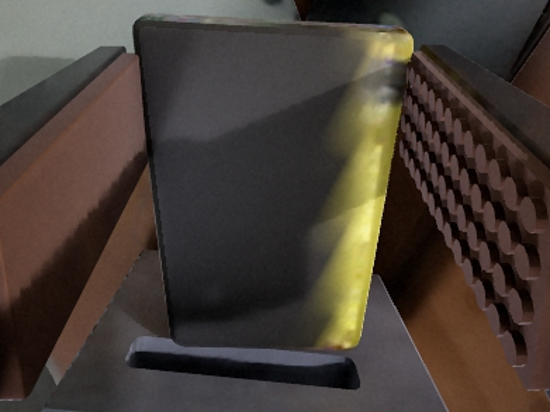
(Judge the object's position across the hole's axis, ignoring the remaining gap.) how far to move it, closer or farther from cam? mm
closer, 2.7 mm
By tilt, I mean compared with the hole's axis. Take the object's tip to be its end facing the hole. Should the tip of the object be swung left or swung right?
It should be swung left.
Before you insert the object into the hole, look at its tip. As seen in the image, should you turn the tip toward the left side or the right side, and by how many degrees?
The left side, 5 degrees
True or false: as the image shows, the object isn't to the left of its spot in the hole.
True
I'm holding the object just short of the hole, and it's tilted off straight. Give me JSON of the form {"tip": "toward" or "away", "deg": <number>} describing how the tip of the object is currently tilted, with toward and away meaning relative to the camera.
{"tip": "away", "deg": 15}
